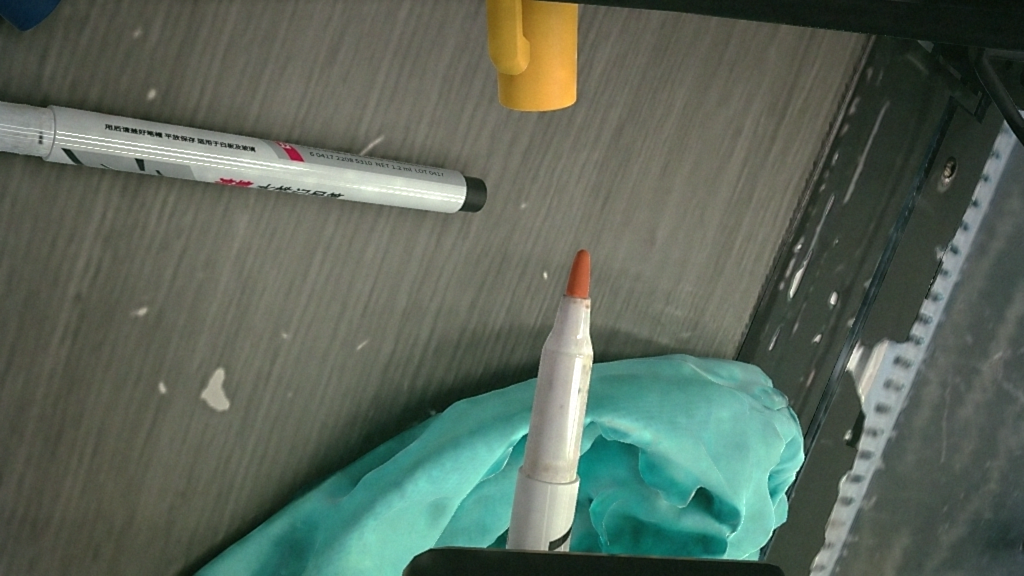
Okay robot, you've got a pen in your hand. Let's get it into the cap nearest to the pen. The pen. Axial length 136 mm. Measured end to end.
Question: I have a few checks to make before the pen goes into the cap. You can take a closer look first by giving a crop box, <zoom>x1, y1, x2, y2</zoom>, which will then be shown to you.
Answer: <zoom>390, 0, 820, 430</zoom>
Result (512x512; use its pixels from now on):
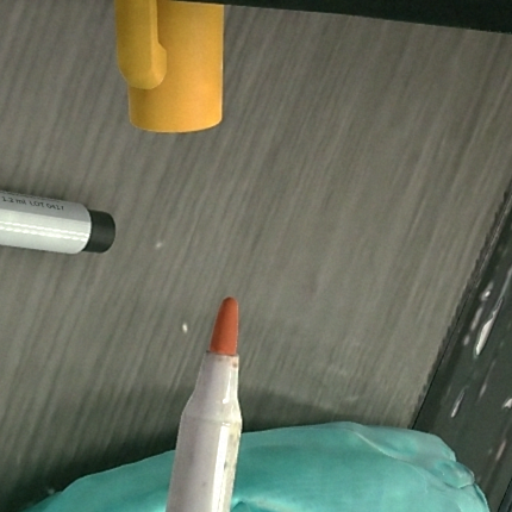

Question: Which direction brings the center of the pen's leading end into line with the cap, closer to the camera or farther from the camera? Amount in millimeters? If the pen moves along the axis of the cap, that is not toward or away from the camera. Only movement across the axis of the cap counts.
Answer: Closer, 5.0 mm

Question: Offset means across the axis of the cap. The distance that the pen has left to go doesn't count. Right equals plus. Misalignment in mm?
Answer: 6.6 mm

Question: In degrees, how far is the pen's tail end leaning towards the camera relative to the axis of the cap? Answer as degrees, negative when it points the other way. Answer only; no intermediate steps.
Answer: 18

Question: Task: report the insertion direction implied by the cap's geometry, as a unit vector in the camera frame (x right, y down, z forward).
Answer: [-0.03, -0.90, -0.43]

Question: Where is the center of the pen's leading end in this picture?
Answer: (230, 297)

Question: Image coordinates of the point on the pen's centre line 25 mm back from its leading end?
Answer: (201, 482)

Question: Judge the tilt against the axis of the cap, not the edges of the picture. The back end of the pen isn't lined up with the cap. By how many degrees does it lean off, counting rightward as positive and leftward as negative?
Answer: -9°

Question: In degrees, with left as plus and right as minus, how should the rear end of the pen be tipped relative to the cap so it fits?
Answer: -9°

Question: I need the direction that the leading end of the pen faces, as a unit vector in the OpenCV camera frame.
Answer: [0.14, -0.98, -0.14]

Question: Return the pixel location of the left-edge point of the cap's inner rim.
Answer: (136, 121)

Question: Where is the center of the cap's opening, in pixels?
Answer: (175, 120)

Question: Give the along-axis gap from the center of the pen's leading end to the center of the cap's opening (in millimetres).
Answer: 24.6 mm

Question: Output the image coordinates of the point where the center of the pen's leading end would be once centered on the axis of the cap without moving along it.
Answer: (178, 313)

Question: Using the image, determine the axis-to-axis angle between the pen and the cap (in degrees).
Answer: 20°
